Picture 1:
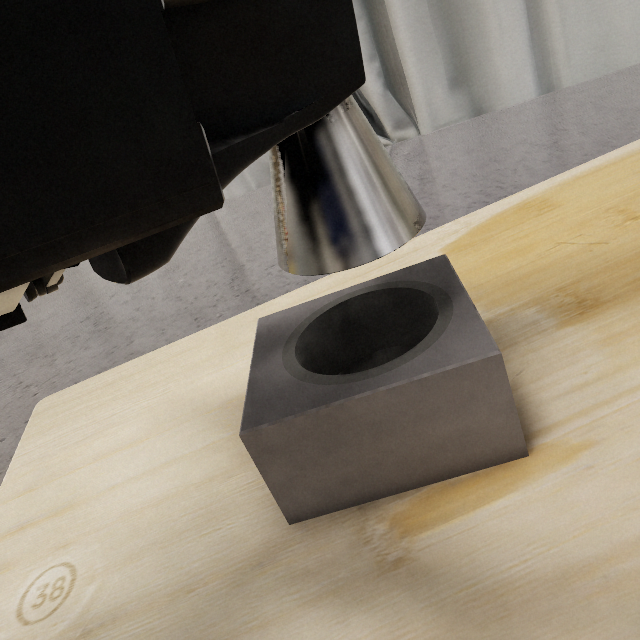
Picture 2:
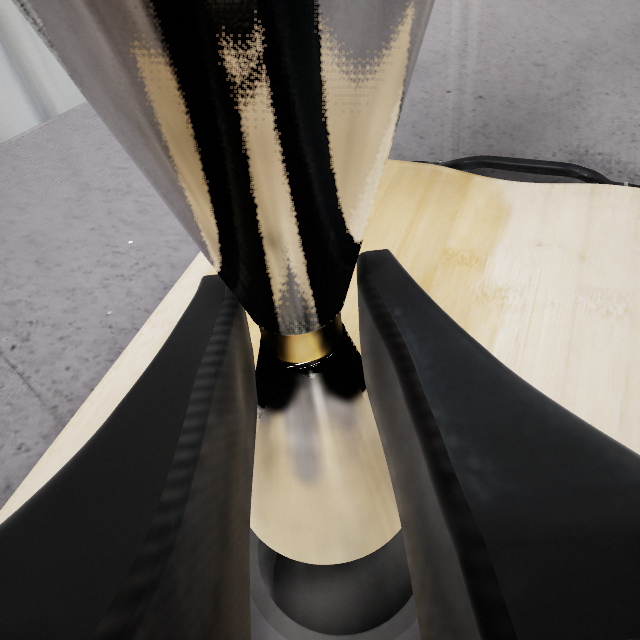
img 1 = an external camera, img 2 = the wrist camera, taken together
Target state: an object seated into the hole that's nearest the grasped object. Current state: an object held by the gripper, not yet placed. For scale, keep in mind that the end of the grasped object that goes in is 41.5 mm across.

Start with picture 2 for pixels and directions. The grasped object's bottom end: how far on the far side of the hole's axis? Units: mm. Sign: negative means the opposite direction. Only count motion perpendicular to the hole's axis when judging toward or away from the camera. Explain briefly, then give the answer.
Picture 2: leading end at (327, 473), hole at (340, 542)
Picture 1: leading end at (350, 237), hole at (364, 327)
Let g be the gap along the axis, d the offset away from picture 2's camera, and s the offset to the right in picture 2
s ≈ 0.9 mm
In picture 2 it looks 15.0 mm out along the axis: 0.36 g + 0.93 d - 0.01 s = 15.0
In picture 1 it looks 24.1 mm out along the axis: 0.88 g + 0.31 d - 0.37 s = 24.1
Solving: g = 25.6 mm, d = 6.2 mm
So: 6.2

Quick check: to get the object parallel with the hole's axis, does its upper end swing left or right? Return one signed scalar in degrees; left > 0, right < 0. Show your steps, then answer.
Leading end at (327, 473)
50 mm back along its center line: (300, 324)
If it were straight, that would be at (293, 330)
The difference has a component of 8.7 px right
At about 6.04 px/mm, that's 8.7 / 6.04 = 1.4 mm
Its upper end leans asin(1.4 / 50) = 2° that way, so its leading end points left
So: 2

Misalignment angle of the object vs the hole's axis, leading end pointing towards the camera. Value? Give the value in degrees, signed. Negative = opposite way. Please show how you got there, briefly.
If it were straight, the object would be seen about 28° from end-on
It's seen about 29° from end-on
Its upper end leans 29 - 28 = 1° farther from the camera, so its leading end points closer to the camera
So: 1
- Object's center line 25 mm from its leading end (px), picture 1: (320, 147)
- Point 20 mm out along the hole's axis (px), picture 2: (332, 509)
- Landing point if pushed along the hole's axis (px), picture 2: (338, 518)
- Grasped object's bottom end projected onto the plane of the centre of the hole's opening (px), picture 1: (379, 316)

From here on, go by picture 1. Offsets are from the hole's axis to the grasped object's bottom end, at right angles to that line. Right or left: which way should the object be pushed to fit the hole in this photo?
It should be pushed to the left.

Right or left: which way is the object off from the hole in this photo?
It's off to the right.
